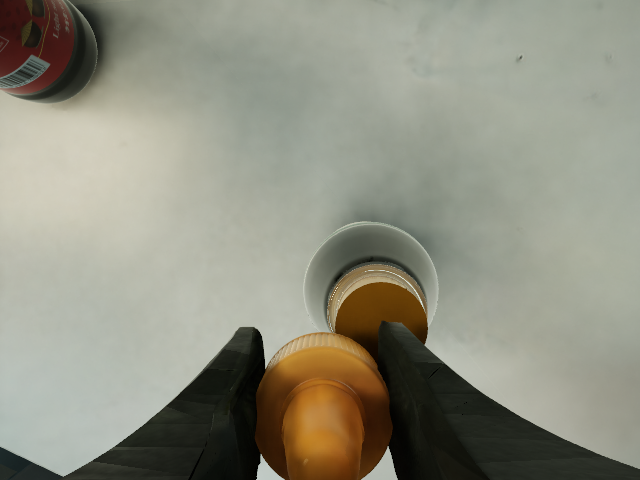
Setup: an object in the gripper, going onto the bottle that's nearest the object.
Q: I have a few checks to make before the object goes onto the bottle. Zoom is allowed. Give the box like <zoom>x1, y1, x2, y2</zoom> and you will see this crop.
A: <zoom>160, 120, 520, 480</zoom>
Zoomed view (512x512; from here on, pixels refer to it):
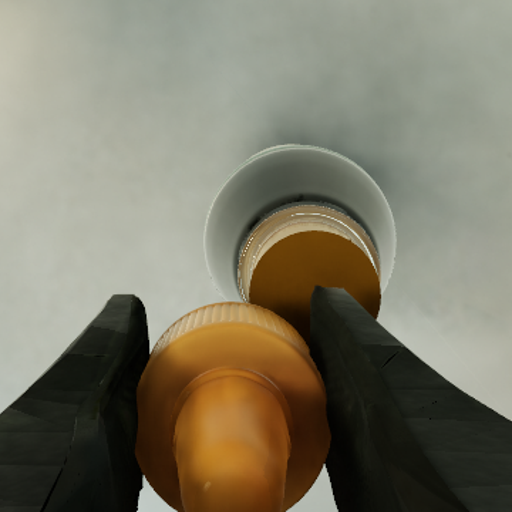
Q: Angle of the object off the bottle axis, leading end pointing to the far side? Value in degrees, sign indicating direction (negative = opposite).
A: 6
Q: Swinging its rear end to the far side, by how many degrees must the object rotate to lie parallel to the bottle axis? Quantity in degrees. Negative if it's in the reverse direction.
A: 6
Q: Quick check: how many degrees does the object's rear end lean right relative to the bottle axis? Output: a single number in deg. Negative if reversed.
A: 4
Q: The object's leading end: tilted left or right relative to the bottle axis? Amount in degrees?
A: Left, 4°
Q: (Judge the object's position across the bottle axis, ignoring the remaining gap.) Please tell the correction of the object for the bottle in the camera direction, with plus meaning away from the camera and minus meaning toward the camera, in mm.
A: -13.3 mm
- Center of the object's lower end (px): (230, 390)
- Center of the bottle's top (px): (314, 295)
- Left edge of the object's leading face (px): (142, 392)
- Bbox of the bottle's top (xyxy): [249, 230, 380, 359]
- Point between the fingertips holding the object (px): (228, 334)
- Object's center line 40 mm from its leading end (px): (232, 485)
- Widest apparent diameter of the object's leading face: 180 px
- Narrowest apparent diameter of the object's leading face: 176 px
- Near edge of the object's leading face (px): (228, 300)
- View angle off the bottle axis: 14°
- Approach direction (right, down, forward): [0.06, -0.05, 1.00]
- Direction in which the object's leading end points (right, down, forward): [0.00, 0.05, 1.00]
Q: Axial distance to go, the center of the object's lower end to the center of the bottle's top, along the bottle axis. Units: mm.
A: Unclear when looking along the axis: roughly 5 to 20 mm. A side view would help.
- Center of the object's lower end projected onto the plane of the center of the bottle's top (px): (234, 364)
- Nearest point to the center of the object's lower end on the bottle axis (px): (319, 313)
